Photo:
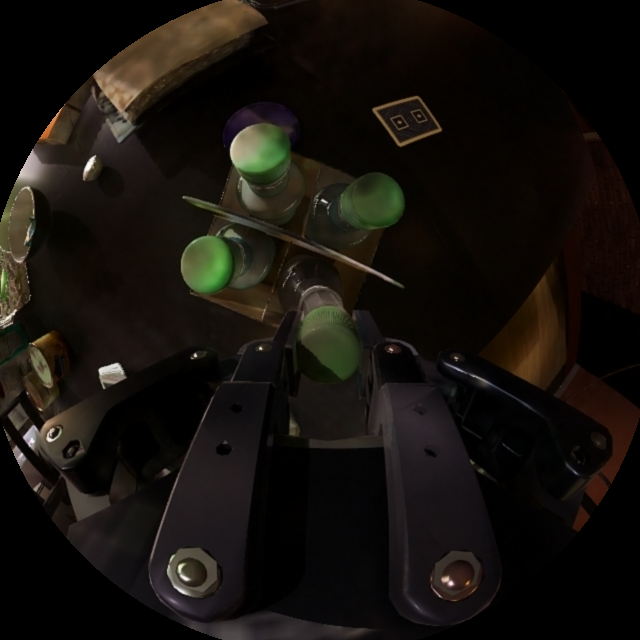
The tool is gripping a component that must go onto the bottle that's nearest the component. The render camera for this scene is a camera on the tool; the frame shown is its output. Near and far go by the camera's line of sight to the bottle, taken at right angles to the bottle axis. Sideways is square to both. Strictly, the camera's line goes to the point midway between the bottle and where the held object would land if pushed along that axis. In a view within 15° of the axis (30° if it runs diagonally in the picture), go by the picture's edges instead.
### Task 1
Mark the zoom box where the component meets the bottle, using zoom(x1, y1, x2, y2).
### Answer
zoom(260, 290, 360, 390)
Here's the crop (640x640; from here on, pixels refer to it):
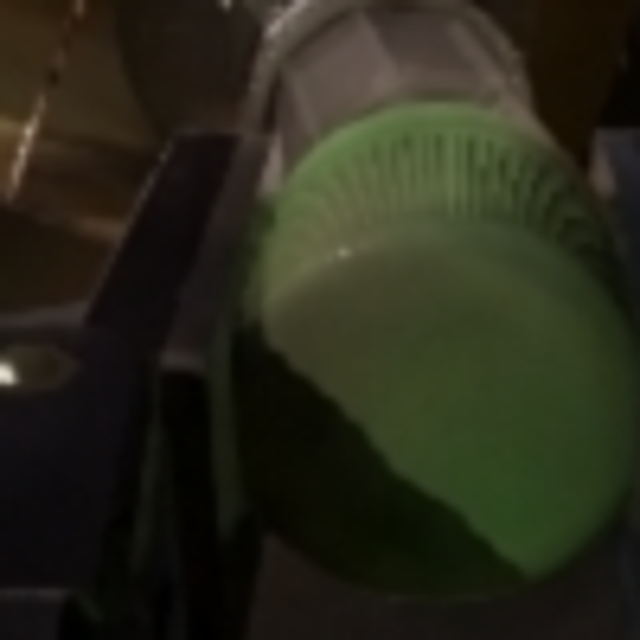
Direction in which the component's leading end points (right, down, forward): [0.03, -0.34, 0.94]
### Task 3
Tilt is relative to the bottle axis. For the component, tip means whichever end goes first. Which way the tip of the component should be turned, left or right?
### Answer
It should be turned to the left.
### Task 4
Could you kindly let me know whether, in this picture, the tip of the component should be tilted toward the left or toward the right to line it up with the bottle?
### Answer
The tip should be tilted toward the left.
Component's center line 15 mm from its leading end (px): [438, 369]
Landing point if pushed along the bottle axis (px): [431, 258]
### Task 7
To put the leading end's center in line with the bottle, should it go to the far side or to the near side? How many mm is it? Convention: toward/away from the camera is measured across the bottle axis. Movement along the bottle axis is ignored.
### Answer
4 mm to the near side
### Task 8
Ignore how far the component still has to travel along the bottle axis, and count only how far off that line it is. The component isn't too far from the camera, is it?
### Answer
Yes, it is.
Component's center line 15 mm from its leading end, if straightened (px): [481, 365]
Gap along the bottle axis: 3 mm
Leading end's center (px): [438, 272]
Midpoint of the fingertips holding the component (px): [437, 259]
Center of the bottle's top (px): [429, 202]
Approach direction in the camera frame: [-0.14, -0.33, 0.94]
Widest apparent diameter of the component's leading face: 355 px
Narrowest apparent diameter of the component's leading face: 325 px
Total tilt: 10°
